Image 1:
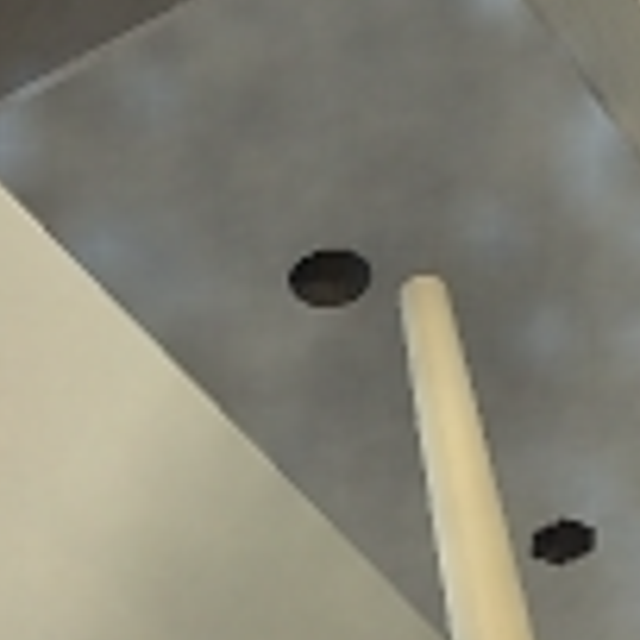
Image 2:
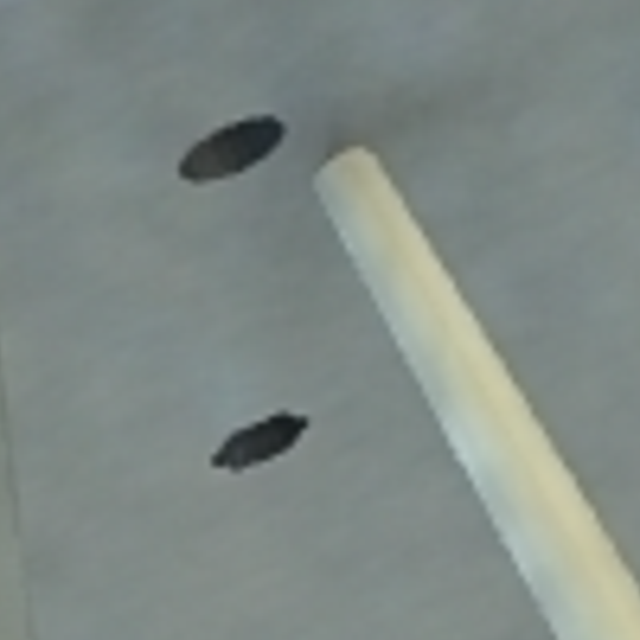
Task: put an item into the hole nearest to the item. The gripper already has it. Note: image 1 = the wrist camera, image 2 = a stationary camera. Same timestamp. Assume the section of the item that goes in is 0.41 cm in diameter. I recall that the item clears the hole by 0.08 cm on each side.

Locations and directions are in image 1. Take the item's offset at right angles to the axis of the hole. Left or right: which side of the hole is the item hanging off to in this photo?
right
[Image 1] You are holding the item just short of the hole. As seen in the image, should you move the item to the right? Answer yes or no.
No
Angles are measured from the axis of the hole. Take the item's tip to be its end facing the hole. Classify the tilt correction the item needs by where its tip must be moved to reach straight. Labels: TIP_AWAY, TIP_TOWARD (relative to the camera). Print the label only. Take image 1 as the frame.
TIP_TOWARD
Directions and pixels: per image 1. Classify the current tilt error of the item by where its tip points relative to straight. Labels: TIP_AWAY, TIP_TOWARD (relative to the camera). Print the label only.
TIP_AWAY
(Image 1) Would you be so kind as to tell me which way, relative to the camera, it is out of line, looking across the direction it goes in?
Away from the camera
